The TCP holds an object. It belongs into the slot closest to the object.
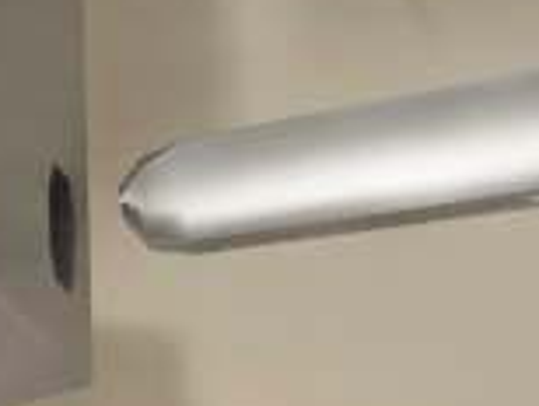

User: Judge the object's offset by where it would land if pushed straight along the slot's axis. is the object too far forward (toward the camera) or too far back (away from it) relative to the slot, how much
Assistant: too far back, 3.4 mm
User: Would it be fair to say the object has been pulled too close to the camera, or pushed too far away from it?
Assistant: pushed
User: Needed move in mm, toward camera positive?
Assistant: 3.4 mm
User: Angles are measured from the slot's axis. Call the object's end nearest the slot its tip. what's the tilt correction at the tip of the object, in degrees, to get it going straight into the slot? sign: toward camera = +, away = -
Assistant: -10°
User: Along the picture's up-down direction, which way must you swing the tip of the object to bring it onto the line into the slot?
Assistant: Downward
